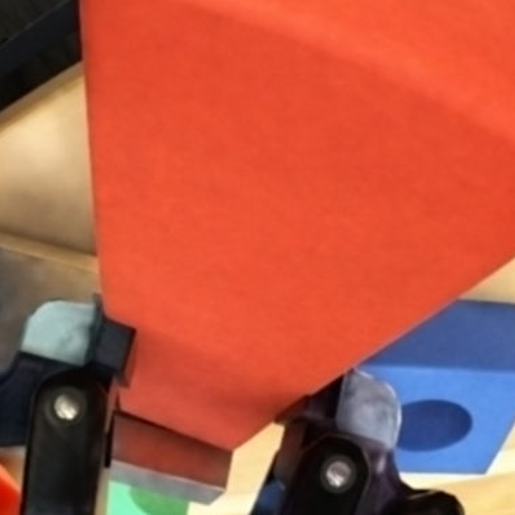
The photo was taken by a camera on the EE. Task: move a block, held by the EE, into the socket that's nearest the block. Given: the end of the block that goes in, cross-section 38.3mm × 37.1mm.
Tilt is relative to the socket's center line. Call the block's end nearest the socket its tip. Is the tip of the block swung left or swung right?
It's swung right.
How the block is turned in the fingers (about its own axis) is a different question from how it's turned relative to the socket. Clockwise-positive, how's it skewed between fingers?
+6°
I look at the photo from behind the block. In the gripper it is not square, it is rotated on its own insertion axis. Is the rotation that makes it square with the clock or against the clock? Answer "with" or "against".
against
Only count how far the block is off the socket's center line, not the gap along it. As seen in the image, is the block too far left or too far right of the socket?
Too far right
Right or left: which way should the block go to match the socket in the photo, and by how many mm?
Left, 20.7 mm
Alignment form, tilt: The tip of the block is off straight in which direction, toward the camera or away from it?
The tip is off straight by 12° away from the camera.
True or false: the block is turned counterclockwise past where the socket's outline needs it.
False
